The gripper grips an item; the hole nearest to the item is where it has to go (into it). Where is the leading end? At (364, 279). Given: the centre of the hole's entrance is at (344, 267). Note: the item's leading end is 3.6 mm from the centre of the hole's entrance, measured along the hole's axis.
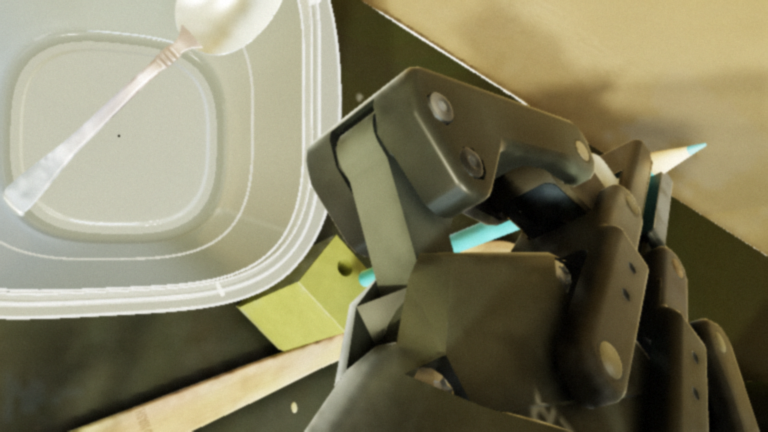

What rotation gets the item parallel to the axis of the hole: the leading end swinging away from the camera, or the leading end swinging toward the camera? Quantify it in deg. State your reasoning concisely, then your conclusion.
If it were straight, the item would be seen about 40° from end-on
It's seen about 39° from end-on
Its back end leans 40 - 39 = 1° toward the camera, so its leading end points away from the camera
So: 1 degree toward

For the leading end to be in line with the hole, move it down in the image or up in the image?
up

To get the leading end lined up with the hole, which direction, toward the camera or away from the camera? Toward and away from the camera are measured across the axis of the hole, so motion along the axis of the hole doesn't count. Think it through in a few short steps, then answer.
Leading end at (364, 279), hole at (344, 267)
Gap along the axis ≈ 3.6 mm
Pushed straight in, it lands at (358, 281)
Its miss has a component of 7.8 px away from the camera
Scale that way ≈ 1.78 px/mm
Offset = 7.8 / 1.78 = 4.4 mm
So: toward
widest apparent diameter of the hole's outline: 18 px
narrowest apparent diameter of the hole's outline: 14 px
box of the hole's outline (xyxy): [337, 258, 352, 276]
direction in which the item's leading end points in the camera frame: [-0.61, 0.30, 0.73]
